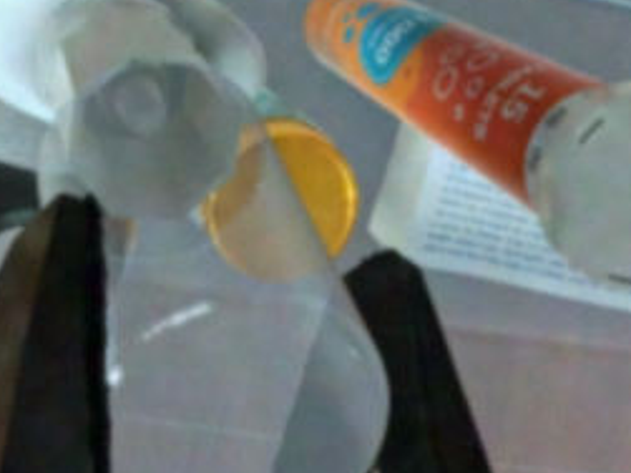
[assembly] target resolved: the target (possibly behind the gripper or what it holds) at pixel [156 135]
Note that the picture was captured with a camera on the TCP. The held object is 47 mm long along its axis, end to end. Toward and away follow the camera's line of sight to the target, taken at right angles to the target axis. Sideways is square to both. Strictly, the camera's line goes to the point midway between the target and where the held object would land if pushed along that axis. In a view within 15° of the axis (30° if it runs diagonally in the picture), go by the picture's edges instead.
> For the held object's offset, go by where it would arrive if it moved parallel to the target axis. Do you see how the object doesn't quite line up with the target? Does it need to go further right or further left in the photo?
It needs to go further right.

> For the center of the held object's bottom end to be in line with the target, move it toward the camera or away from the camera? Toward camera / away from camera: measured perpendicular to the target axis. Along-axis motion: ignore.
toward

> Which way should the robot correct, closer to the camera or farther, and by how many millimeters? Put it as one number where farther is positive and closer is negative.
-1 mm

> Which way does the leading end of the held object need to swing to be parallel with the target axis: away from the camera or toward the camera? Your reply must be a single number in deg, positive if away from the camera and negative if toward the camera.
11

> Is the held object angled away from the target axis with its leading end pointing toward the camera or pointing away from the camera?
toward

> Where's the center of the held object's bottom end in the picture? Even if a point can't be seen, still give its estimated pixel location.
(154, 164)

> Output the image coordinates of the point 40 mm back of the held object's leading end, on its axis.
(220, 385)

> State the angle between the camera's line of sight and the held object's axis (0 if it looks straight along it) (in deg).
33 deg

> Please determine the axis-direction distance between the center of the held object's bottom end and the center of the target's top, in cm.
0.6 cm

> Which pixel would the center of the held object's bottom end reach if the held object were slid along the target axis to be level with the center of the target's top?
(147, 150)

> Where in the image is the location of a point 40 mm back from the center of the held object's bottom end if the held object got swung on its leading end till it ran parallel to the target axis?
(221, 308)

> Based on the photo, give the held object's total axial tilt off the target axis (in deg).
12 deg
